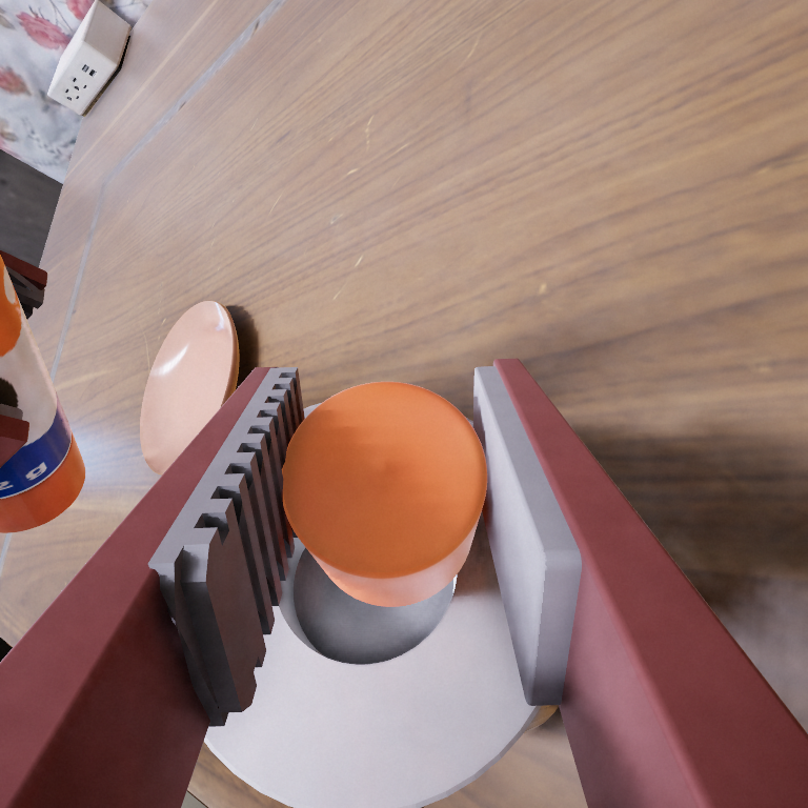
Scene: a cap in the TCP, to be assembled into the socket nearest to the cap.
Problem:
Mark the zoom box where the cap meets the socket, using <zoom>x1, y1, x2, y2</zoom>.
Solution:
<zoom>120, 328, 600, 808</zoom>
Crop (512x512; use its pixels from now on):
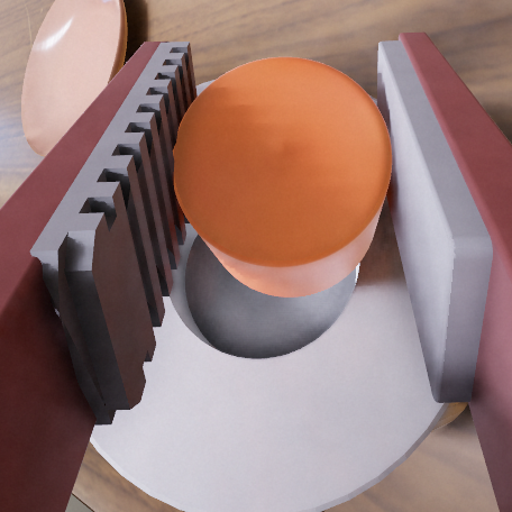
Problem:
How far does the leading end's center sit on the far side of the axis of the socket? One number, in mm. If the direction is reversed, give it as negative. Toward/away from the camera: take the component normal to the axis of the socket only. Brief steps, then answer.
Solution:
Leading end at (291, 205), socket at (261, 249)
Gap along the axis ≈ 4.6 mm
Pushed straight in, it lands at (292, 214)
Its miss has a component of 23.5 px away from the camera
Scale that way ≈ 6.03 px/mm
Offset = 23.5 / 6.03 = 3.9 mm
Answer: 3.9
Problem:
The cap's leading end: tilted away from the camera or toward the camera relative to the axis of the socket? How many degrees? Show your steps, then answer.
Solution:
Leading end at (291, 205)
20 mm back along its center line: (283, 161)
If it were straight, that would be at (281, 154)
The difference has a component of 7.7 px toward the camera
At about 7.26 px/mm, that's 7.7 / 7.26 = 1.1 mm
Its rear end leans asin(1.1 / 20) = 3° that way, so its leading end points away from the camera
Answer: away, 3°
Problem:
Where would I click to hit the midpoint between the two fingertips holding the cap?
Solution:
(287, 99)
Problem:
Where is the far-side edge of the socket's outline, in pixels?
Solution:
(239, 162)
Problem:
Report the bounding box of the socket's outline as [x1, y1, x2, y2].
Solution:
[164, 158, 360, 358]
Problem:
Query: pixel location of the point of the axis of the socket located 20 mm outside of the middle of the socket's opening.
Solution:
(245, 208)
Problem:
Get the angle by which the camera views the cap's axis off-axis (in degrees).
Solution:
16°
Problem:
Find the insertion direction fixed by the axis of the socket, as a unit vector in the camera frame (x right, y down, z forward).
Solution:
[0.04, 0.53, 0.85]
